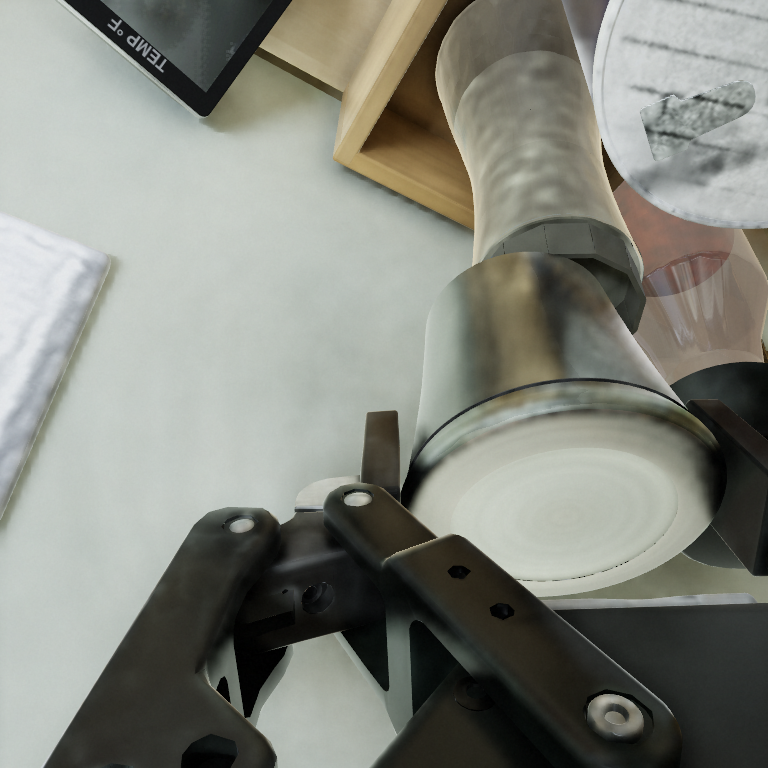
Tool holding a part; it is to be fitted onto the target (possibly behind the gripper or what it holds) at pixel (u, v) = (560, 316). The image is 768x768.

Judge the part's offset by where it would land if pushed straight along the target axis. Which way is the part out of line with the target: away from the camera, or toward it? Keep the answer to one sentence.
It is out of line toward the camera.

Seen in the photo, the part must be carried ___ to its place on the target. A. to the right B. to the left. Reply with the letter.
A

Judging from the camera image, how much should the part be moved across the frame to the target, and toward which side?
11.8 mm toward the right

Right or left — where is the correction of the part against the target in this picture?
Right

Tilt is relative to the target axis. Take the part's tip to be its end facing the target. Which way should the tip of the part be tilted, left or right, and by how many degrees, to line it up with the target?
Right, 5 degrees

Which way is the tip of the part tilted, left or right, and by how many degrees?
Left, 5 degrees

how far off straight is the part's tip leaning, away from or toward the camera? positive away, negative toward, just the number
+5°

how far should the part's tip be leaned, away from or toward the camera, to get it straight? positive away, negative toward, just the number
-5°
